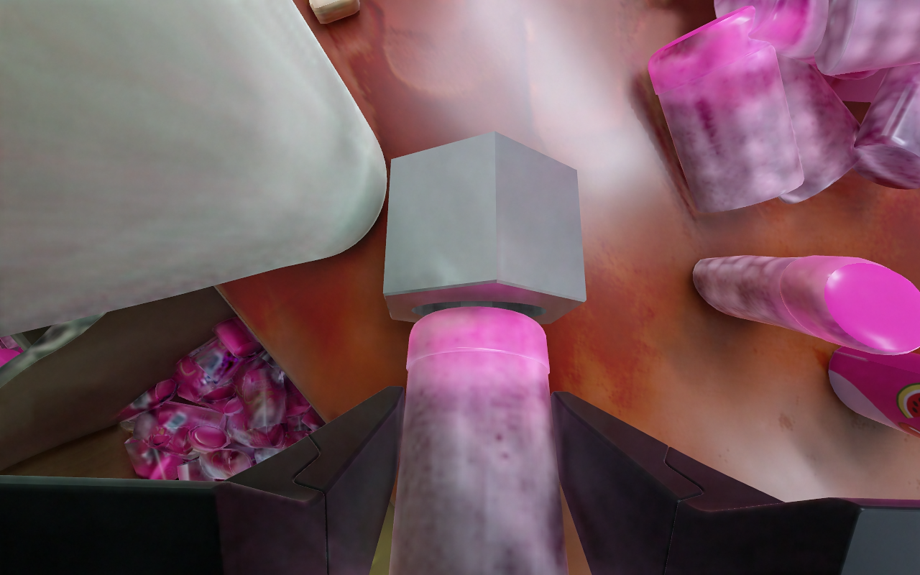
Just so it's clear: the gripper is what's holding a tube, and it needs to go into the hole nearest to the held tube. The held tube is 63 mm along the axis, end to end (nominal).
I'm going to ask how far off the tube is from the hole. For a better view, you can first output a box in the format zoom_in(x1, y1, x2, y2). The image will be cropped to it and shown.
zoom_in(320, 195, 700, 575)
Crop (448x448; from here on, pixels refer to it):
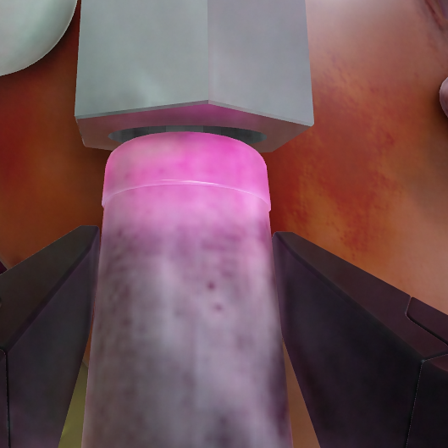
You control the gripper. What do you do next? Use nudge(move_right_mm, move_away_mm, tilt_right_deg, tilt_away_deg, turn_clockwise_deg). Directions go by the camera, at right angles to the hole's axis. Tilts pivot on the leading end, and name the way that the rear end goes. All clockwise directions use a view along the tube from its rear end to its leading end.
nudge(0.4, 7.1, 0, 21, 0)
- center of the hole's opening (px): [187, 137]
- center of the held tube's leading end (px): [185, 151]
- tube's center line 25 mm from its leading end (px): [186, 252]
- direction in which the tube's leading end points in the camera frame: [0.02, -0.80, 0.59]
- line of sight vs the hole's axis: 77°
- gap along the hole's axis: 4.9 mm
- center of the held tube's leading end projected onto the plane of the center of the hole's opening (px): [185, 131]
